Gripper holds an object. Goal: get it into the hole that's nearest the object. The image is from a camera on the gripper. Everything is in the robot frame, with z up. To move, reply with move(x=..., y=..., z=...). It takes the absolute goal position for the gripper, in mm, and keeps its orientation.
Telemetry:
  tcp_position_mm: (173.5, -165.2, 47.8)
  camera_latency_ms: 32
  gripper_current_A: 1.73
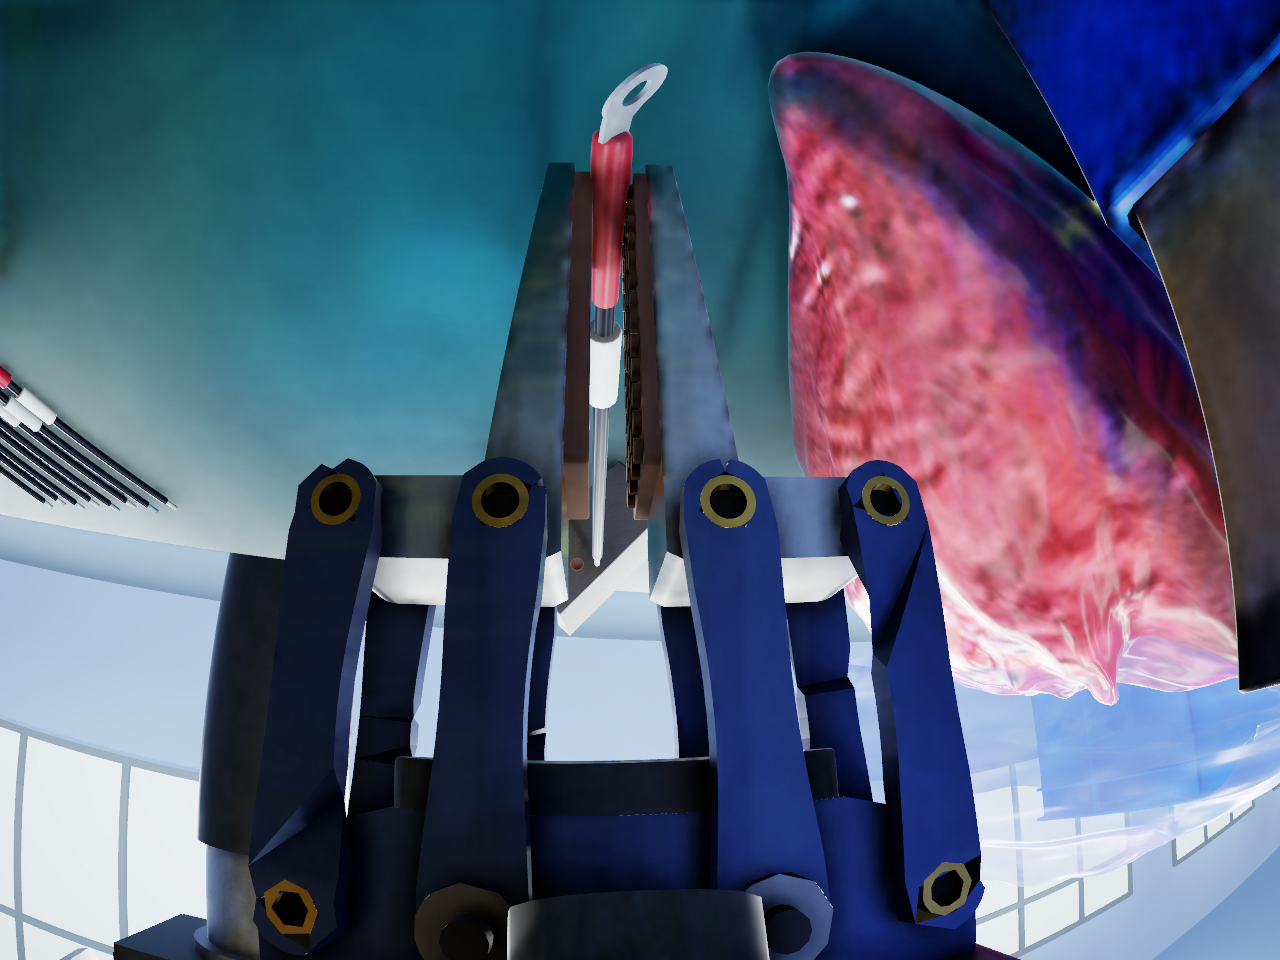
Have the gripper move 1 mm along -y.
move(x=173.5, y=-166.2, z=47.8)
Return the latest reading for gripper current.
1.73 A
